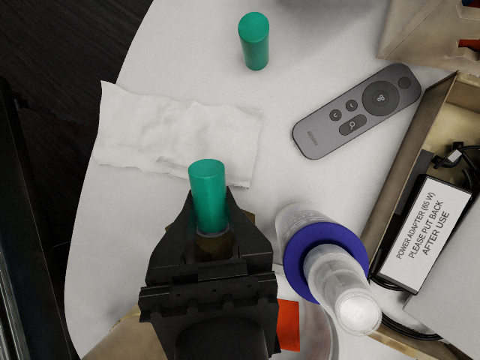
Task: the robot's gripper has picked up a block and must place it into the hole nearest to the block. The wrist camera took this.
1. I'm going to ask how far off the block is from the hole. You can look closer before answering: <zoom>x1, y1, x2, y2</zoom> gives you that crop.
<zoom>170, 130, 300, 260</zoom>
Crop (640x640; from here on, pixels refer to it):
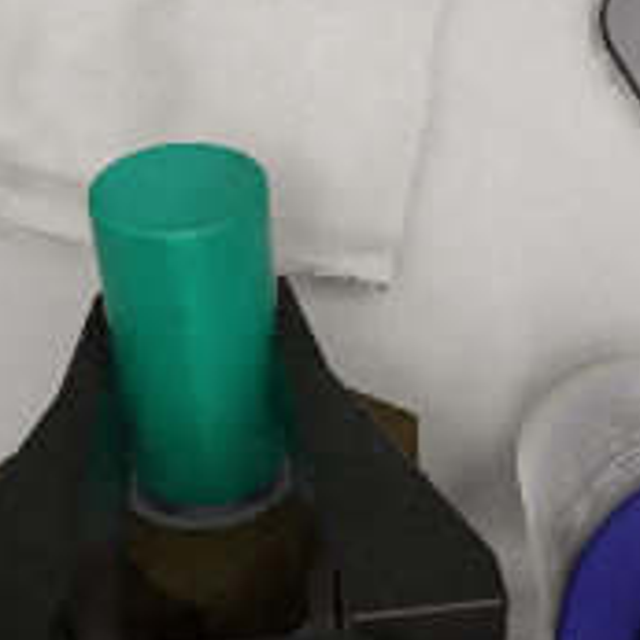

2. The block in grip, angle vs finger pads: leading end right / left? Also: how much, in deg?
0 degrees

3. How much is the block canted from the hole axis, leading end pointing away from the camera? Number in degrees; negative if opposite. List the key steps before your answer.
If it were straight, the block would be seen about 52° from end-on
It's seen about 47° from end-on
Its rear end leans 52 - 47 = 5° towards the camera, so its leading end points away from the camera
So: 5

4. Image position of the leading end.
[209, 451]

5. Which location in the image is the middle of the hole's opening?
[211, 465]

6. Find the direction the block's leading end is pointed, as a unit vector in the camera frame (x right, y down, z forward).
[0.03, 0.83, 0.56]

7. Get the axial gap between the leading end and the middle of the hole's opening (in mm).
3.7 mm

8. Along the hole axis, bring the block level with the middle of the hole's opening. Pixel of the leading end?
[211, 466]

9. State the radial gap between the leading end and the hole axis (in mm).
0.4 mm
